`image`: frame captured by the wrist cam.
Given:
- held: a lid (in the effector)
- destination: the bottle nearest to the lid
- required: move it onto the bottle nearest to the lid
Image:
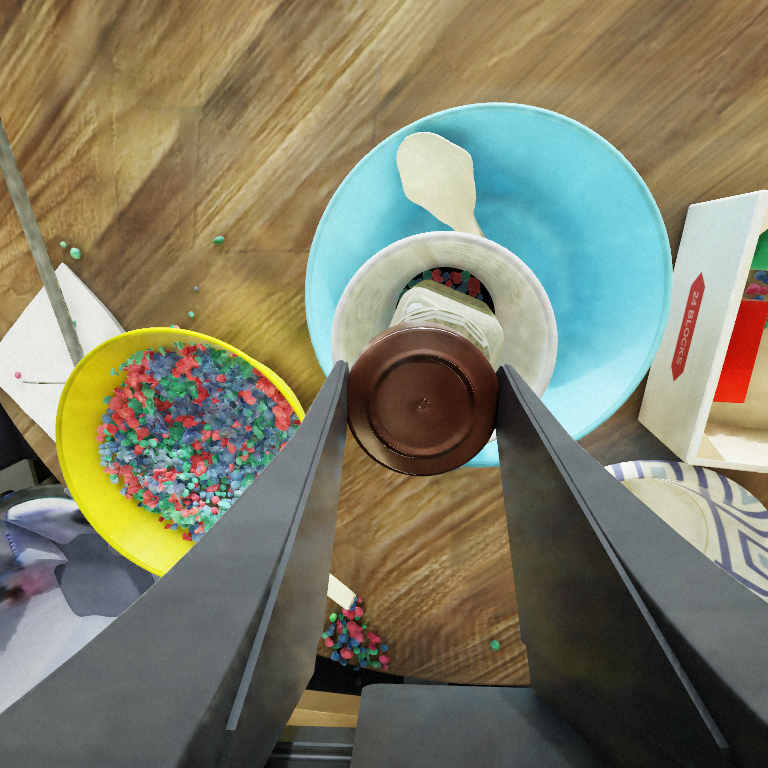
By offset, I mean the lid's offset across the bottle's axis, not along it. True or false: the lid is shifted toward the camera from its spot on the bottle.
False

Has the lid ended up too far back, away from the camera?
Yes

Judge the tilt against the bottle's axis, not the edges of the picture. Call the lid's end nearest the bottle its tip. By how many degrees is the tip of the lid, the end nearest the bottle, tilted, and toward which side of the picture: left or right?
7.6° to the left

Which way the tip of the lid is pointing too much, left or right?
It points too much to the left.

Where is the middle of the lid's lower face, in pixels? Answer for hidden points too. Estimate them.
(419, 394)

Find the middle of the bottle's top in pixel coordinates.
(433, 373)

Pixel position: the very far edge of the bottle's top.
(421, 426)

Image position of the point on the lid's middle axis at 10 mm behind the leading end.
(421, 403)

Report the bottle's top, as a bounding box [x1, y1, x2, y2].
[375, 313, 493, 427]

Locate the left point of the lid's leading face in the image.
(347, 380)

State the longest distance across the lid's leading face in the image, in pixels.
145 px

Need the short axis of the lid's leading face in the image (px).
139 px

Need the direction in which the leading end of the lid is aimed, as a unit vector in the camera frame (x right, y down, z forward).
[0.01, -0.25, 0.97]

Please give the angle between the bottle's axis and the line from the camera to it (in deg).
14.7°

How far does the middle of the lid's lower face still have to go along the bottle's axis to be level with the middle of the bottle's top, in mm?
Unclear from nearly end-on: roughly 2 to 18 mm. A side view would help.

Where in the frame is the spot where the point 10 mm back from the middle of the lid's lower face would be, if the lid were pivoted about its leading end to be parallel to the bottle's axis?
(416, 404)

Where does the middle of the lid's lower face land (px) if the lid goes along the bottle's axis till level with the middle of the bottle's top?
(422, 383)
